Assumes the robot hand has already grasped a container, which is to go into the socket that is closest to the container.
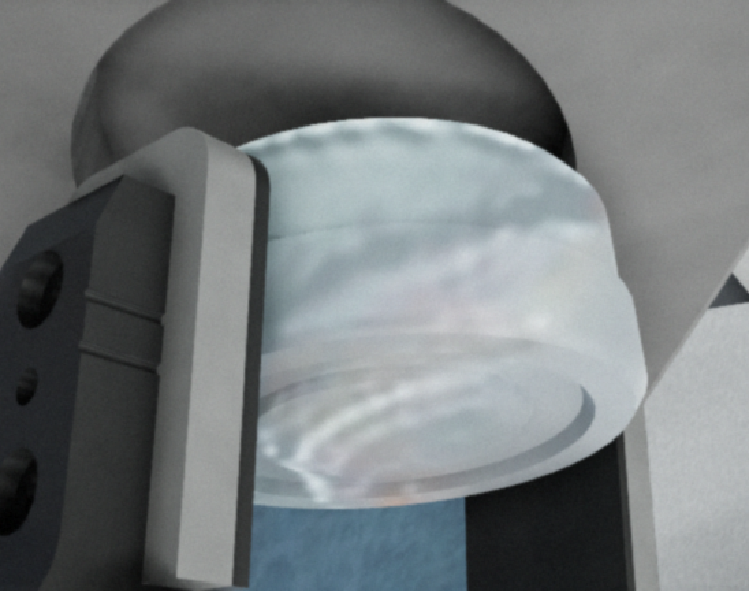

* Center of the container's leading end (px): (371, 245)
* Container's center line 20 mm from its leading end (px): (385, 418)
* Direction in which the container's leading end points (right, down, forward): [-0.08, -0.89, 0.44]
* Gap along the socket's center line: 8.6 mm
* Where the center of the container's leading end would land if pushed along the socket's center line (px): (375, 193)
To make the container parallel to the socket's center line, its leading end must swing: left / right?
Right
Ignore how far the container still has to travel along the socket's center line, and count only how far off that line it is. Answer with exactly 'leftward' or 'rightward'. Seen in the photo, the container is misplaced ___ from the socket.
rightward
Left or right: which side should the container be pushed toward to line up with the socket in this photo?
left
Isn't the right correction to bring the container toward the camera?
No
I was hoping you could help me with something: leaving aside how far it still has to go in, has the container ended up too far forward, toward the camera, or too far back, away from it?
forward
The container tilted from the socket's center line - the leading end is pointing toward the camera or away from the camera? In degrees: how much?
Toward, 17 degrees
